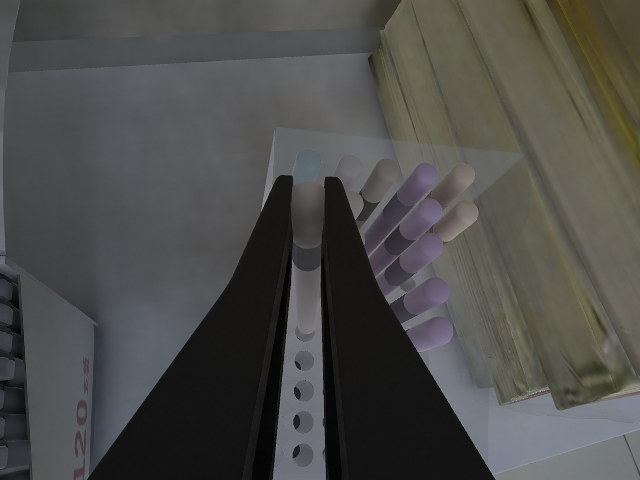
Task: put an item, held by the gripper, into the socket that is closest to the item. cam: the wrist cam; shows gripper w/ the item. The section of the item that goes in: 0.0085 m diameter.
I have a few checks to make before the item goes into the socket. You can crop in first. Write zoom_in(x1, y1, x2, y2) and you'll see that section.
zoom_in(270, 290, 370, 390)
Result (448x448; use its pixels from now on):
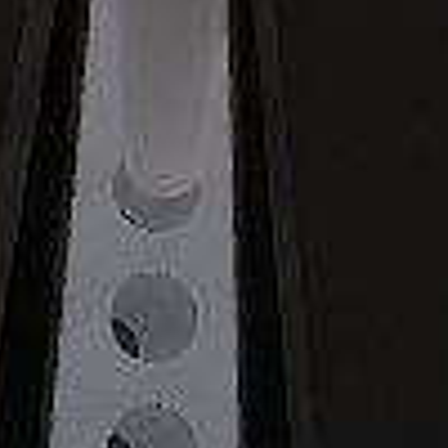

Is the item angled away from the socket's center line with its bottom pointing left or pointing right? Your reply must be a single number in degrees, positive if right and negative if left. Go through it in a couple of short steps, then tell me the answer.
Bottom at (165, 160)
50 mm back along its center line: (166, 42)
If it were straight, that would be at (258, 53)
The difference has a component of 90.3 px left
At about 11.67 px/mm, that's 90.3 / 11.67 = 7.7 mm
Its top leans asin(7.7 / 50) = 9° that way, so its bottom points right
Final answer: 9

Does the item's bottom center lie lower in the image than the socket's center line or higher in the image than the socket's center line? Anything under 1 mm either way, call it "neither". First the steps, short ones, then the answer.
Bottom at (165, 160), socket at (156, 187)
Gap along the axis ≈ 7.4 mm
Pushed straight in, it lands at (154, 173)
Its miss has a component of 14.5 px toward the top of the picture
Scale that way ≈ 9.16 px/mm
Offset = 14.5 / 9.16 = 1.6 mm
Final answer: higher
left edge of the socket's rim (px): (112, 186)
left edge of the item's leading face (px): (125, 160)
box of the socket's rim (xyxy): [113, 143, 199, 231]
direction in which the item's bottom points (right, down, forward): [-0.03, 0.37, 0.93]
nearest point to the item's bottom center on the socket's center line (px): (167, 175)
